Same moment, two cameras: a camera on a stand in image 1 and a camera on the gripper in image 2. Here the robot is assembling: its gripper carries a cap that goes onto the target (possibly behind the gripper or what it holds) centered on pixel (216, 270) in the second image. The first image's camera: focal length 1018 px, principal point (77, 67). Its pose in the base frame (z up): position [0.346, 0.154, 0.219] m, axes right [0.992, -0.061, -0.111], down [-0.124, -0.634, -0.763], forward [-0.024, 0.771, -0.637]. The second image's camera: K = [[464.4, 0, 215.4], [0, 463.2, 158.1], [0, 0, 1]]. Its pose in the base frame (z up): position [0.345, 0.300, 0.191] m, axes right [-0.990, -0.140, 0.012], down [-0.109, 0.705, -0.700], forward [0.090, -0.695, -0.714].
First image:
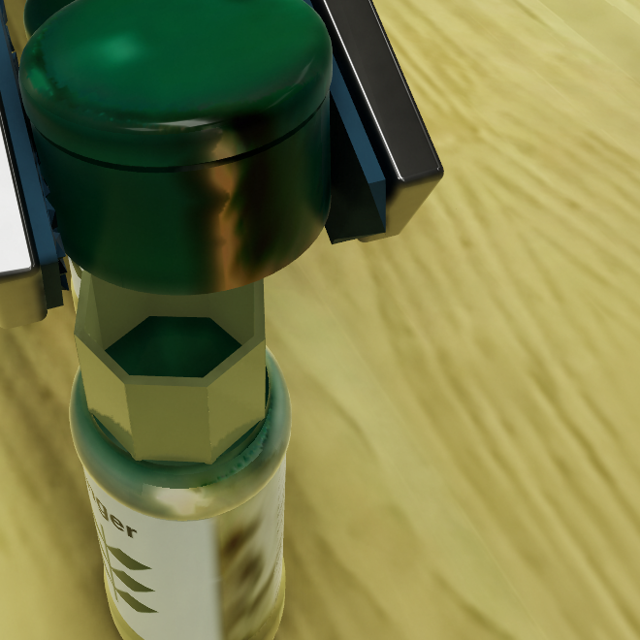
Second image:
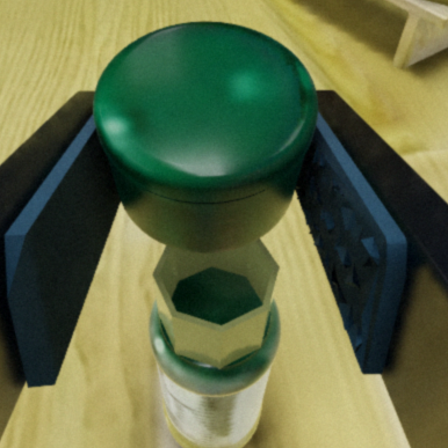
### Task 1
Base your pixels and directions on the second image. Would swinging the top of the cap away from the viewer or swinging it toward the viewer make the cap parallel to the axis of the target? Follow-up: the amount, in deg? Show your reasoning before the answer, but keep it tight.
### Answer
If it were straight, the cap would be seen about 43° from end-on
It's seen about 34° from end-on
Its top leans 43 - 34 = 9° toward the viewer, so its bottom points away from the viewer
=> away, 9°
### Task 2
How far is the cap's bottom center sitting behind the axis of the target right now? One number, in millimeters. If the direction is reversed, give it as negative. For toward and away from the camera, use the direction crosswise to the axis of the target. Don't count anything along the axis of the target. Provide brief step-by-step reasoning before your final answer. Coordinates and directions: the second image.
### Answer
The second image: bottom at (206, 172), target at (216, 270)
The first image: bottom at (187, 198), target at (169, 304)
Let g be the gap along the axis, d the offset away from the second image's camera, and s the offset to the right in the second image
s ≈ -2.4 mm
In the second image it looks 18.5 mm out along the axis: 0.51 g + 0.86 d + 0.02 s = 18.5
In the first image it looks 12.5 mm out along the axis: 0.6 g - 0.78 d - 0.16 s = 12.5
Solving: g = 27.2 mm, d = 5.4 mm
=> 5.4
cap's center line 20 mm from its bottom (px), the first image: (172, 61)
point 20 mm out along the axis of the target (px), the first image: (161, 211)
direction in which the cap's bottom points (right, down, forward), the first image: [0.14, 0.85, 0.51]
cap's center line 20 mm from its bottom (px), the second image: (206, 102)
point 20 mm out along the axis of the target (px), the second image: (218, 216)
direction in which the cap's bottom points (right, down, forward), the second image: [-0.01, 0.58, 0.81]
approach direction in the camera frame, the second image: [-0.01, 0.70, 0.71]
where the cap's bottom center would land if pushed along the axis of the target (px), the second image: (206, 250)
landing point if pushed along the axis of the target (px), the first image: (196, 330)
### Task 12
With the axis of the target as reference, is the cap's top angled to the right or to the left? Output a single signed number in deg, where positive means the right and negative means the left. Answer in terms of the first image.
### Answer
-2
